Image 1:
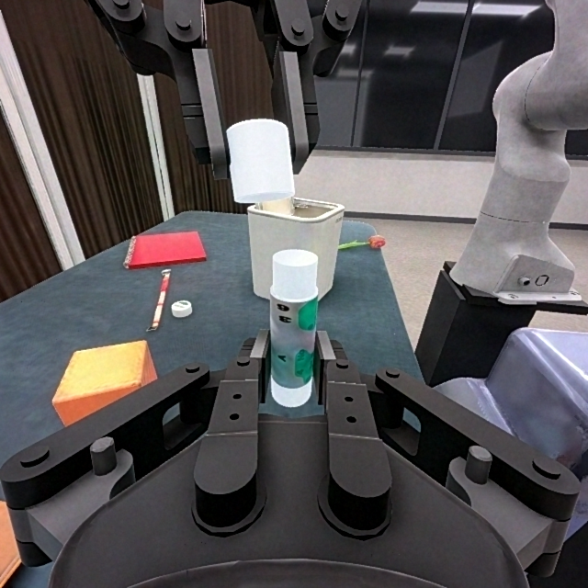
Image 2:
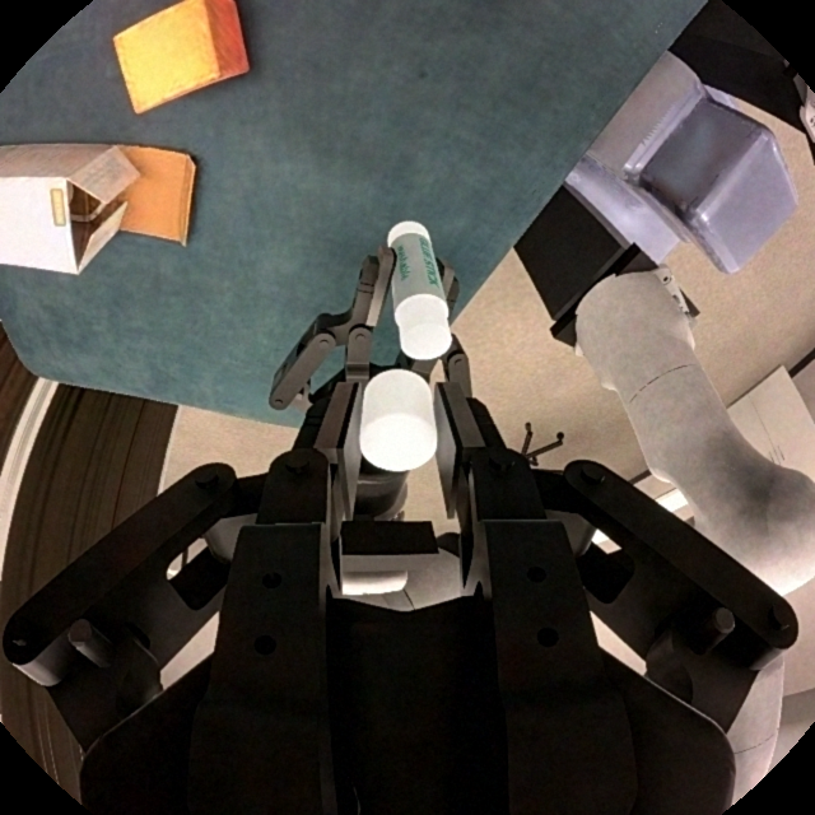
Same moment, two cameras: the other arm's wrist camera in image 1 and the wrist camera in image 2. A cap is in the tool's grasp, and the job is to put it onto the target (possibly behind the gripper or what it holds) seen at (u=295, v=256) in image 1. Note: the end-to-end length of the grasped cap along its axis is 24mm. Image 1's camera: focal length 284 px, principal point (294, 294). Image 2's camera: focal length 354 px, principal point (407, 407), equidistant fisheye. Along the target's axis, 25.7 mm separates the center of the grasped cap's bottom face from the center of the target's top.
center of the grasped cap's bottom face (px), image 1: (265, 198)
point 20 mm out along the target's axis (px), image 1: (296, 211)
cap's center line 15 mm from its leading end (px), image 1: (259, 157)
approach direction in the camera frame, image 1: [-0.03, 0.87, 0.49]
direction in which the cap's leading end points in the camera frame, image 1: [0.12, 0.97, 0.19]
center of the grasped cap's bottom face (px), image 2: (397, 398)
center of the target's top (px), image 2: (426, 343)
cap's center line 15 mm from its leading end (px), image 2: (398, 425)
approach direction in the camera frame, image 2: [-0.08, -0.84, 0.54]
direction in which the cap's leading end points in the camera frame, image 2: [-0.03, -0.60, 0.80]
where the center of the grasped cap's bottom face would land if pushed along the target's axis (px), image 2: (393, 344)
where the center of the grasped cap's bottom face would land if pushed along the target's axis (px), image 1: (266, 259)
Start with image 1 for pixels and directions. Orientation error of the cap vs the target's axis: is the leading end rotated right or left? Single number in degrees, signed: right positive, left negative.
8
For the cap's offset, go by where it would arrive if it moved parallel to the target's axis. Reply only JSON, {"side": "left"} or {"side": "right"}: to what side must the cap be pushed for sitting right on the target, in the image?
{"side": "right"}
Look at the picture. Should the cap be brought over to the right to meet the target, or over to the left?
right
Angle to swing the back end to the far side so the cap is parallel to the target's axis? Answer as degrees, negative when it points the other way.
-19
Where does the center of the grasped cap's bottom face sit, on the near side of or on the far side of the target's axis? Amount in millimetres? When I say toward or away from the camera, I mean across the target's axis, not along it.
3.0 mm to the near side
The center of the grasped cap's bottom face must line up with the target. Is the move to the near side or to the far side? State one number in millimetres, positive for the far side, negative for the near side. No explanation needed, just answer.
3.0
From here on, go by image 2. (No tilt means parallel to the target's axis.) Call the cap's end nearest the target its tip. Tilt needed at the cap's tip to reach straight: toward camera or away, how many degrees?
Toward, 20°
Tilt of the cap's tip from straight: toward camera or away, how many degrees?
Away, 20°
